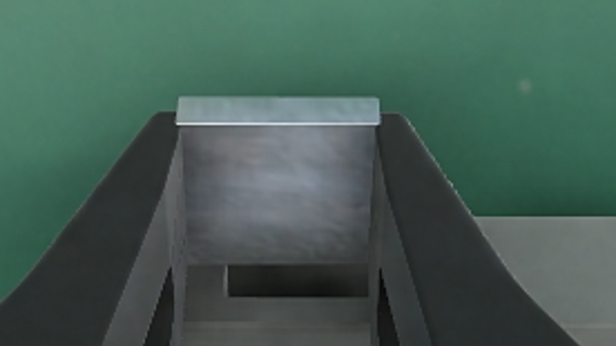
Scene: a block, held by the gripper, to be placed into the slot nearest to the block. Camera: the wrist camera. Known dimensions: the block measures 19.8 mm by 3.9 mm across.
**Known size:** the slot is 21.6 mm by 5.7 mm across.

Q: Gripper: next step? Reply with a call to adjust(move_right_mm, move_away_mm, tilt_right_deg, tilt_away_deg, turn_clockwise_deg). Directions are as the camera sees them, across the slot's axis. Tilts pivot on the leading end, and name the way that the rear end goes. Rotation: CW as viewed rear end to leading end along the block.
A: adjust(5.1, -2.4, 0, 2, 1)
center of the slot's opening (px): (326, 275)
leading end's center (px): (278, 249)
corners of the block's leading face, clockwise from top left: (187, 235), (370, 235), (372, 264), (183, 265)
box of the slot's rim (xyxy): [221, 254, 431, 298]
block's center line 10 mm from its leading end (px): (278, 182)
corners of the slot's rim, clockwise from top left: (226, 254), (426, 254), (431, 298), (221, 297)
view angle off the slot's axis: 41 degrees
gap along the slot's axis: 1.2 mm
